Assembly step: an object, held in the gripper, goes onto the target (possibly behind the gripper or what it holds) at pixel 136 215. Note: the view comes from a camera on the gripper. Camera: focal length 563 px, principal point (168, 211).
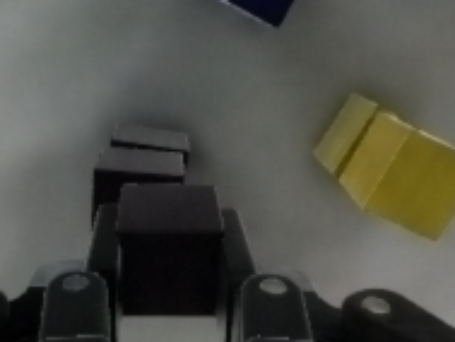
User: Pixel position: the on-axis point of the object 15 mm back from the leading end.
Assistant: (168, 252)
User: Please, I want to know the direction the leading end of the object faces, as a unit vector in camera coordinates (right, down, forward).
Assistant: [-0.01, -0.48, 0.88]
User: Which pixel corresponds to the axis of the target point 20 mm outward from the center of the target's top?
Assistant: (131, 244)
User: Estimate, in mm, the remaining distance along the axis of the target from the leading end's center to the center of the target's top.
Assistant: 3.4 mm
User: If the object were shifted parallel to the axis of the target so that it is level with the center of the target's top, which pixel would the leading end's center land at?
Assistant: (168, 219)
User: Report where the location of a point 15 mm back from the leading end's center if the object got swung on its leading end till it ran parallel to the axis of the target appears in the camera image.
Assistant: (167, 246)
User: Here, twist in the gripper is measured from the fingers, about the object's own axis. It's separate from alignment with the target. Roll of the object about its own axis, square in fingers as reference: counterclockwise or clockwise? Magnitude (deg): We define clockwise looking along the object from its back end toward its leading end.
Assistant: 1 degree counterclockwise
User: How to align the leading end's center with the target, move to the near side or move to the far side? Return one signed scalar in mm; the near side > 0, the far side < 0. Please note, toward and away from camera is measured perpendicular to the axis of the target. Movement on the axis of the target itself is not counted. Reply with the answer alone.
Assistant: 0.4
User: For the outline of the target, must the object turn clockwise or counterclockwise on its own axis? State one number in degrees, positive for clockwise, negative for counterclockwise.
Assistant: 4
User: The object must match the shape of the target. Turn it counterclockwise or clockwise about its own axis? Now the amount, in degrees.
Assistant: 4 degrees clockwise
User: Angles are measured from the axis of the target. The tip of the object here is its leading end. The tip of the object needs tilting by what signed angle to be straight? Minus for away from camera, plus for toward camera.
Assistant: -7°
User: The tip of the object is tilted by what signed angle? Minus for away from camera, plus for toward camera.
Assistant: +7°
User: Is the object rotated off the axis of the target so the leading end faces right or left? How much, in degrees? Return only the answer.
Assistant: 2 degrees left
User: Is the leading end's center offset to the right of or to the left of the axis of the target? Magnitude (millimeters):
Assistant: 9.2 mm right
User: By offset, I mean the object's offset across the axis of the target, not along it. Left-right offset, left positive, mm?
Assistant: -9.2 mm
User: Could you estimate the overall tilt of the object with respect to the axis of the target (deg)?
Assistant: 7
